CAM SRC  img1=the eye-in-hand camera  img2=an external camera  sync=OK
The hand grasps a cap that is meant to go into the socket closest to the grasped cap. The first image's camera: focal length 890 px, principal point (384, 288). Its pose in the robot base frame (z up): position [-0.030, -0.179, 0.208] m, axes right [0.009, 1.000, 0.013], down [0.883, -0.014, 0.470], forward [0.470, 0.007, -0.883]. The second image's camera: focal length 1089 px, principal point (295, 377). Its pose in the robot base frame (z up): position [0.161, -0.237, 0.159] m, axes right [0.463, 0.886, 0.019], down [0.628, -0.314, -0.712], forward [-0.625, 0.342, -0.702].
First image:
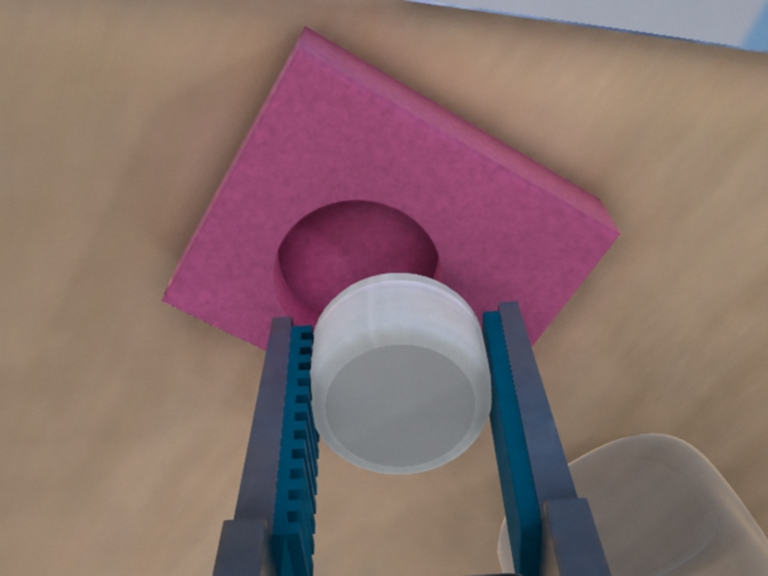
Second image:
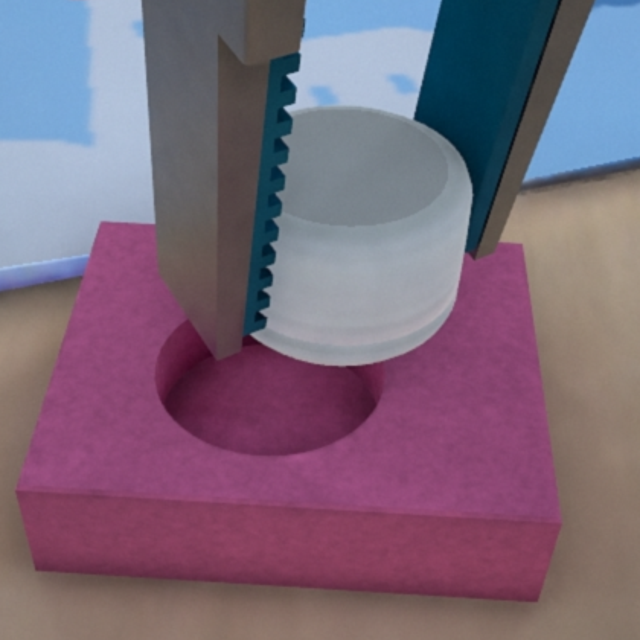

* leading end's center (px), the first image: (397, 341)
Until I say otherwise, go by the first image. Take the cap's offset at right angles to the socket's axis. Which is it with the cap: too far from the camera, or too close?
Too far from the camera, 5.5 mm.
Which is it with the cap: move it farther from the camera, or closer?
Move it closer to the camera, 5.5 mm.
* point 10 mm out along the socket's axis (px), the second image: (270, 320)
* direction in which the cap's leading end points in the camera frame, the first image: [-0.01, -0.48, 0.88]
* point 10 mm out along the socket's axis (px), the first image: (356, 301)
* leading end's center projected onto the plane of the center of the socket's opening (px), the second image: (332, 376)
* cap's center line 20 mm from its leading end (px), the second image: (345, 175)
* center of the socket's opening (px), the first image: (357, 278)
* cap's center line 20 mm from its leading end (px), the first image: (400, 402)
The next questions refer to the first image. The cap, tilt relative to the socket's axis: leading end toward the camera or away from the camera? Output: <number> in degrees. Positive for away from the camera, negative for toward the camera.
-1
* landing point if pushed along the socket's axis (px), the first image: (395, 301)
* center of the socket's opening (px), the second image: (270, 369)
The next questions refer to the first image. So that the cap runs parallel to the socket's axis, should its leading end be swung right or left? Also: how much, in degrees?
0 deg
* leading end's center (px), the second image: (337, 294)
